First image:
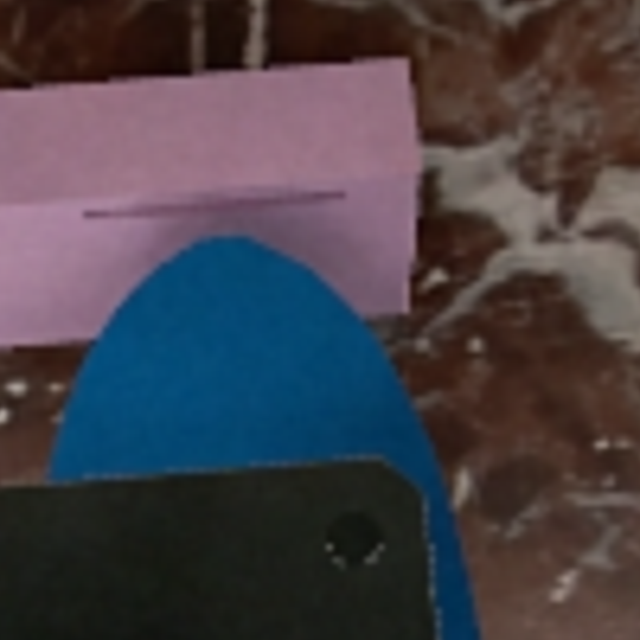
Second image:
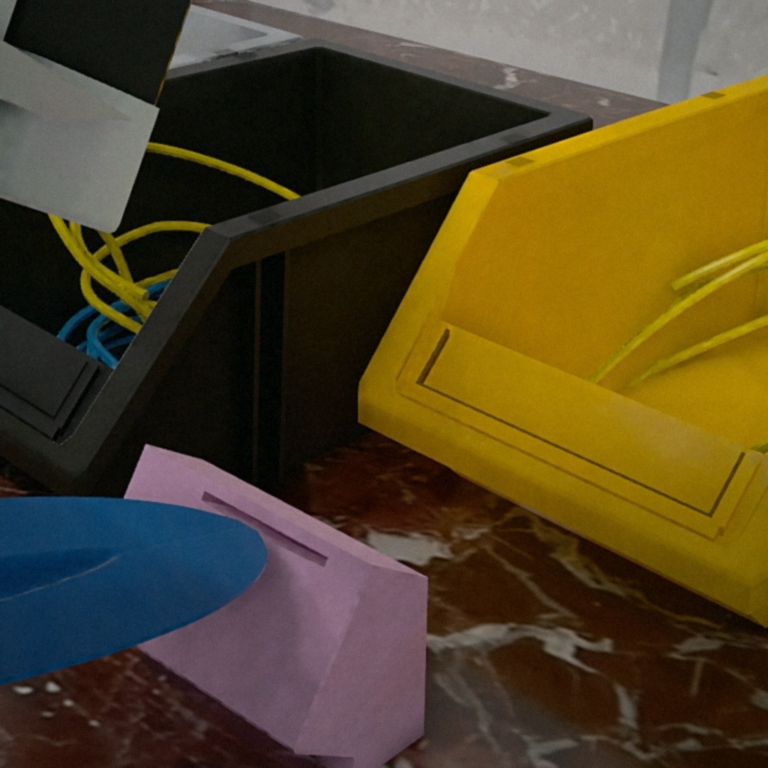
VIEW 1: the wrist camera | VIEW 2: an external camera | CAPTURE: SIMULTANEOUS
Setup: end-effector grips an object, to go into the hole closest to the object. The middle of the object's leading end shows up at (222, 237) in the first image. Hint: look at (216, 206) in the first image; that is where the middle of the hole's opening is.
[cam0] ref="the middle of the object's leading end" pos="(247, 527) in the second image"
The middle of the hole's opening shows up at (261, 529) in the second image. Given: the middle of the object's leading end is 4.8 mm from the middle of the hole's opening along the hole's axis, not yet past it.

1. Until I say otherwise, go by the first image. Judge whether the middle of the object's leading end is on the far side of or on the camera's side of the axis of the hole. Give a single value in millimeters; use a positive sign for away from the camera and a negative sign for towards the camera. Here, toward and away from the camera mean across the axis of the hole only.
0.2
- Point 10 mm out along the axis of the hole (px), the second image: (227, 521)
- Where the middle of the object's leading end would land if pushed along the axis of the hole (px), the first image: (220, 207)
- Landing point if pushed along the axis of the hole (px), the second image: (262, 531)
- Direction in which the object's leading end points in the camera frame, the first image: [-0.08, -1.00, -0.01]
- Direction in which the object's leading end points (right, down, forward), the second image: [0.68, -0.08, 0.73]
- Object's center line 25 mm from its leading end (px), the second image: (144, 548)
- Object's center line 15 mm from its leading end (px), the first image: (231, 347)
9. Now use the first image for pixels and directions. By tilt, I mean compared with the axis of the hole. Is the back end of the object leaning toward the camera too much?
No
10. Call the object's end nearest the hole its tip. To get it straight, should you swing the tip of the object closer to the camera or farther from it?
farther
